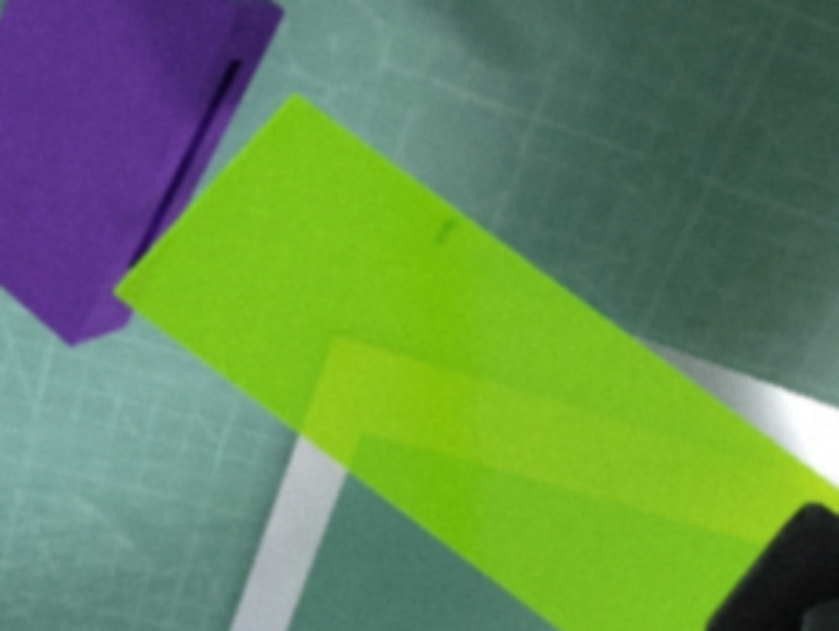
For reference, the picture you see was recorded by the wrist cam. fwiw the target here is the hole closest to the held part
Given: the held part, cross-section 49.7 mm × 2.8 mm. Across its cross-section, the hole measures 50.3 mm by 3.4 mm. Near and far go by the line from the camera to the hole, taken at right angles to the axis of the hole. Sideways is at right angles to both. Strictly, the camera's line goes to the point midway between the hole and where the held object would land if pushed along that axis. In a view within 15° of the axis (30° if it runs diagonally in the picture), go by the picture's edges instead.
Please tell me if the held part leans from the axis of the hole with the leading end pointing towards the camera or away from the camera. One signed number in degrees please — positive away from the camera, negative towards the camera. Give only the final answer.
-4
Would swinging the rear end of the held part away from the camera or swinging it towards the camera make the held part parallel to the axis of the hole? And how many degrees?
4° towards
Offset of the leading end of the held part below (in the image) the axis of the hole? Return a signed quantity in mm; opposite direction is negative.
+0.3
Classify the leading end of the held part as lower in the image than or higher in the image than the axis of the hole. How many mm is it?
0.3 mm lower
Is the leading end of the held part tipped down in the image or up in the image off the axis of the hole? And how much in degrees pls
3° down
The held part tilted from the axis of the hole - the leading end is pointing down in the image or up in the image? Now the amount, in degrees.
3° down
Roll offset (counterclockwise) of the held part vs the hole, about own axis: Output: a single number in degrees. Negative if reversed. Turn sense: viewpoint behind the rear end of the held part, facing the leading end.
-34
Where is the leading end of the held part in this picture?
[207, 189]
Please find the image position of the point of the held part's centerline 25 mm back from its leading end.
[311, 266]
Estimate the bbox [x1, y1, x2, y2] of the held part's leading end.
[112, 92, 295, 292]
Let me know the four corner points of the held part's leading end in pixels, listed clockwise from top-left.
[292, 92], [295, 97], [118, 292], [112, 289]
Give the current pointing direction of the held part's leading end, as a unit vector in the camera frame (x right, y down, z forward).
[-0.81, -0.58, 0.06]
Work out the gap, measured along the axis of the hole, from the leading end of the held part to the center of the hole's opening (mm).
6.7
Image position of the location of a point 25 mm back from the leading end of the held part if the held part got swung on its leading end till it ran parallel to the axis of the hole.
[304, 269]
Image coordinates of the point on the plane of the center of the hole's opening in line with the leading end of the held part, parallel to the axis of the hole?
[182, 169]
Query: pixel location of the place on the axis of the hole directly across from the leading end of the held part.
[208, 188]
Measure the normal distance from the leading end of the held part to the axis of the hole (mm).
0.3
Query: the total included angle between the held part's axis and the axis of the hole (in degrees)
5
